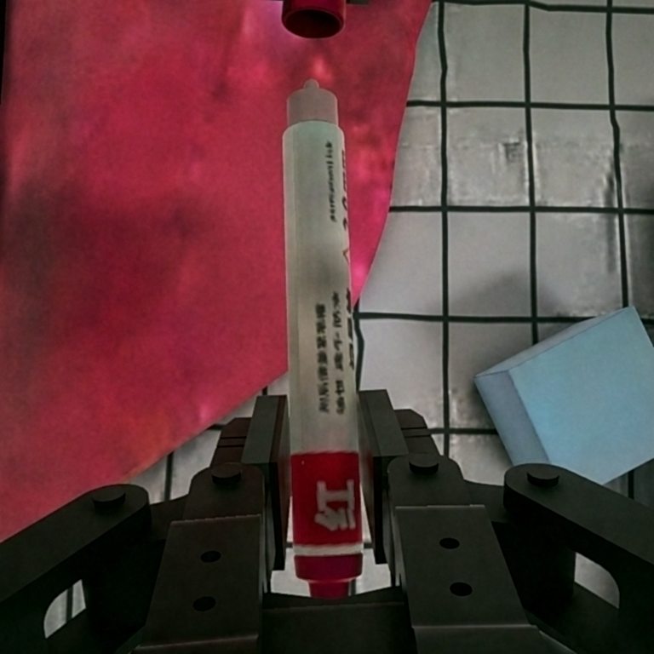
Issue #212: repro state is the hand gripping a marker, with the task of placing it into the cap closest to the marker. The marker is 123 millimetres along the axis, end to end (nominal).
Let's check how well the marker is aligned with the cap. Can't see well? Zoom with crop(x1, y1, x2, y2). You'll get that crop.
crop(120, 0, 470, 350)
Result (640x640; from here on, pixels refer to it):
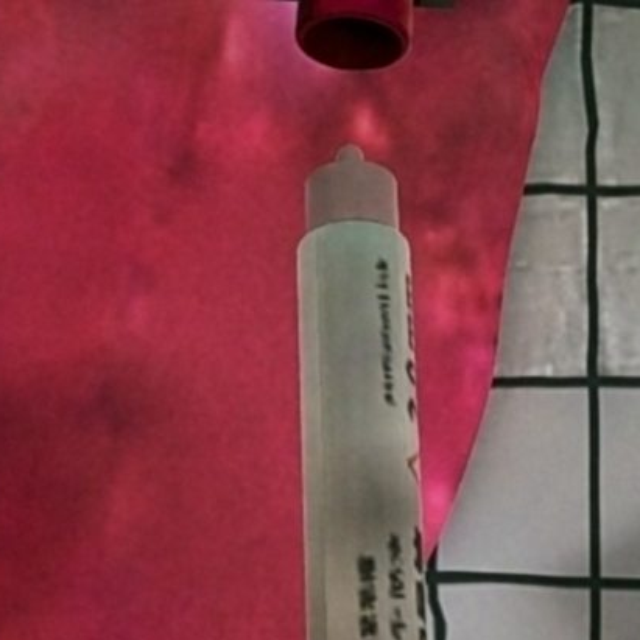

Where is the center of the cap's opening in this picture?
(352, 44)

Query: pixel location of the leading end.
(349, 146)

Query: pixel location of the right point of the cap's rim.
(402, 47)

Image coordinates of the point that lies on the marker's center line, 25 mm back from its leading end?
(355, 314)

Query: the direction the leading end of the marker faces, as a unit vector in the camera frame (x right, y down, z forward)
[-0.04, -0.97, 0.23]

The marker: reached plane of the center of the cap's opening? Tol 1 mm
No

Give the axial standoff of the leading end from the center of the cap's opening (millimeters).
16.0

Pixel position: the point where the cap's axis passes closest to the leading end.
(346, 154)

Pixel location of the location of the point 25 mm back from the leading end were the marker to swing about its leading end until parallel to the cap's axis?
(339, 324)

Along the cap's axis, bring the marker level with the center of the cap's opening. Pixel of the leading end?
(355, 35)

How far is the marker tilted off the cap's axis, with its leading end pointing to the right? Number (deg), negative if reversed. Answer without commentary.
-4.6

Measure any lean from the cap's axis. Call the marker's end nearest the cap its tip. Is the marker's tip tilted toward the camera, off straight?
No.

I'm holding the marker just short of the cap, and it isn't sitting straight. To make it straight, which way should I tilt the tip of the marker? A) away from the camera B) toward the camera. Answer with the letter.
B

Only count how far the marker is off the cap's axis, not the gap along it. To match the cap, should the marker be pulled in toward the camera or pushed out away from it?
Pushed out

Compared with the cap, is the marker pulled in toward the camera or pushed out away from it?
Pulled in

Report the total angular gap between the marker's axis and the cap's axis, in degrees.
9.6
